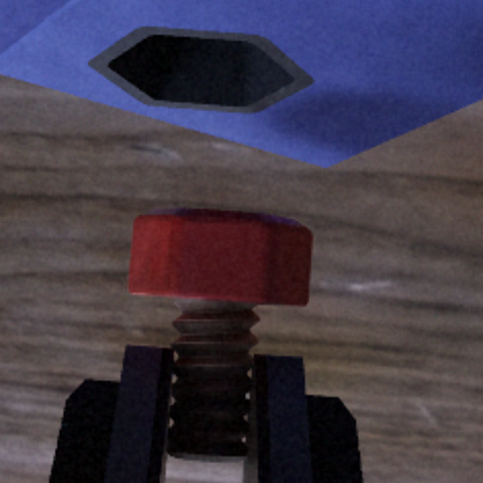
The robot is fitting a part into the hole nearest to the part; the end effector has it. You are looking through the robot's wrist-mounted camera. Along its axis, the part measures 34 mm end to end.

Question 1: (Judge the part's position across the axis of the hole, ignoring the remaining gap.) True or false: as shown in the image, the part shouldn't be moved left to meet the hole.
False

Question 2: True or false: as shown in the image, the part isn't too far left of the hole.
True

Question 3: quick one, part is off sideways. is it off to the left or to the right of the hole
to the right

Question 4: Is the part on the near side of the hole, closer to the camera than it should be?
No

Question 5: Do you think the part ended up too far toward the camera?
No

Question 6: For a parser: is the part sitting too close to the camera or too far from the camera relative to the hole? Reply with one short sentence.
It is too far from the camera.

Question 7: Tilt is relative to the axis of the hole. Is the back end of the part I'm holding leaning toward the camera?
No.
